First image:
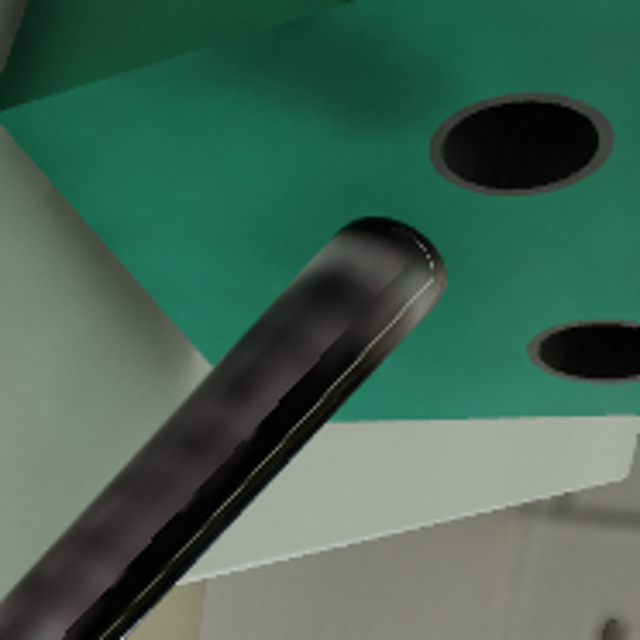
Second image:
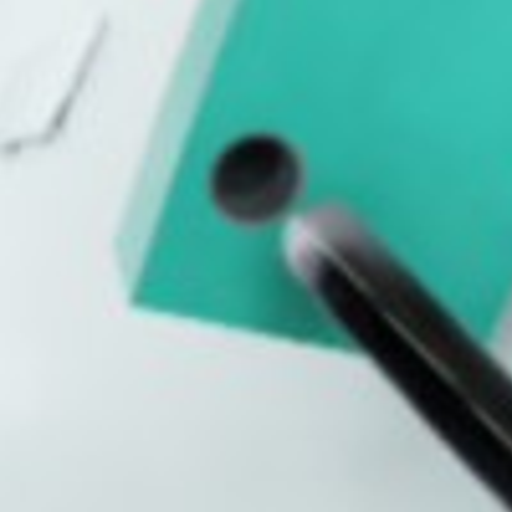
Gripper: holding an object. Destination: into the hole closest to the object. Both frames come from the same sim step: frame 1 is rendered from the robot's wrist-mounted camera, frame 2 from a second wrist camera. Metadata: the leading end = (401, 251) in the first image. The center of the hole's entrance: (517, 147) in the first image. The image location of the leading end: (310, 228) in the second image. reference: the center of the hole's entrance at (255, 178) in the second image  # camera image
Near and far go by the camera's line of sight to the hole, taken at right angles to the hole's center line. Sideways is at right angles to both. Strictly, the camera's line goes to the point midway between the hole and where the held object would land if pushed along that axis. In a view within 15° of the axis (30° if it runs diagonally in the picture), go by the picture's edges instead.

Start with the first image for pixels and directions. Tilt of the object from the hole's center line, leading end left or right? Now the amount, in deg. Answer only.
24 degrees right

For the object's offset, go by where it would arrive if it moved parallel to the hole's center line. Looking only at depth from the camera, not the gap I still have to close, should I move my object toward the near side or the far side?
Toward the near side.

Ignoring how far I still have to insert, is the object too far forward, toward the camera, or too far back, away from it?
It's too far back.

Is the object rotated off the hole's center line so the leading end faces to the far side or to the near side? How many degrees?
0 degrees

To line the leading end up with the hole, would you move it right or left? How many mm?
6 mm right
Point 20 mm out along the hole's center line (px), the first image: (454, 351)
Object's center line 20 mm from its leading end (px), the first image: (246, 418)
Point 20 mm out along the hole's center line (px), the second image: (289, 226)
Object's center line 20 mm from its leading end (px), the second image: (393, 319)
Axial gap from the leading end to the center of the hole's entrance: 11 mm
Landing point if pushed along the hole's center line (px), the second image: (291, 203)
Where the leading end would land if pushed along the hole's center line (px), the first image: (433, 148)

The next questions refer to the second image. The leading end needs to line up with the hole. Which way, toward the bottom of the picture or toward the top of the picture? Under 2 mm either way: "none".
Up

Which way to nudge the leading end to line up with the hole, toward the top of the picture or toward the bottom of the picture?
Up
